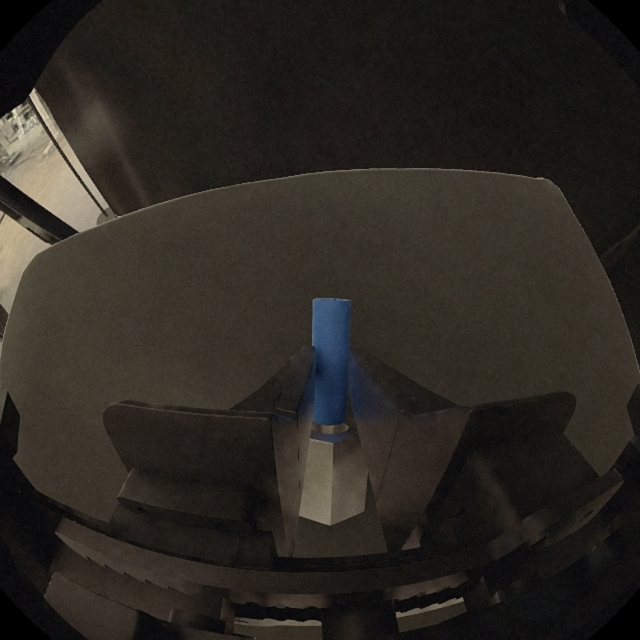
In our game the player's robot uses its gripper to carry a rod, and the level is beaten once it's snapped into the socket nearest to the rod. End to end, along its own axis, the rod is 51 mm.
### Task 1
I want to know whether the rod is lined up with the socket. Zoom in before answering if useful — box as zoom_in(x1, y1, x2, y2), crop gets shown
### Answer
zoom_in(250, 270, 450, 470)
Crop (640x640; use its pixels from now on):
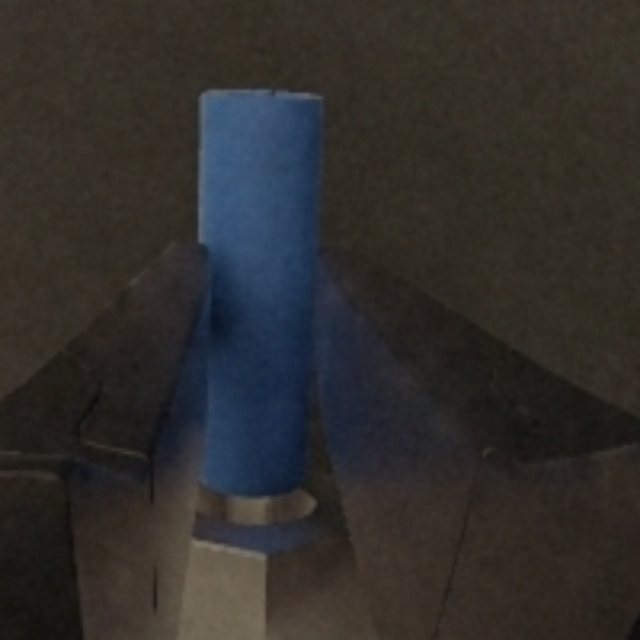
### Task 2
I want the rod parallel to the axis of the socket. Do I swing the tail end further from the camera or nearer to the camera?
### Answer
further
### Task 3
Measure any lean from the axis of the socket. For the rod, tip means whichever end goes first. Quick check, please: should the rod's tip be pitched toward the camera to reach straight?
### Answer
Yes
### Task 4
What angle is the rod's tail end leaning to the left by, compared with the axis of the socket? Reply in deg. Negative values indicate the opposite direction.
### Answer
-0.4
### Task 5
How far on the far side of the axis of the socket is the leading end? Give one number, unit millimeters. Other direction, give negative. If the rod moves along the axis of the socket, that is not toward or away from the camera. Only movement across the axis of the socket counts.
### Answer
0.6
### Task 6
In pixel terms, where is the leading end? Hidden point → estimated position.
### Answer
(252, 479)
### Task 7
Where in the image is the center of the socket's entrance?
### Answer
(253, 501)
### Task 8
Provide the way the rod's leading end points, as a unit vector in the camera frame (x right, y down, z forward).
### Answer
[-0.02, 0.99, 0.15]
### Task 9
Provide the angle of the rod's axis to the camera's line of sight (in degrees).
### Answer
61.7°
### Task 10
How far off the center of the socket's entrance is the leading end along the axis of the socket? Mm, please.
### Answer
2.9 mm
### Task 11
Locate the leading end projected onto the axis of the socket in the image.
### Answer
(254, 480)
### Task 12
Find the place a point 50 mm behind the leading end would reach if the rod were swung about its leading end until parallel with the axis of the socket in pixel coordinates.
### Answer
(259, 97)
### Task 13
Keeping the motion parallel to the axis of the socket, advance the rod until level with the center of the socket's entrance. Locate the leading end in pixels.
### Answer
(252, 499)
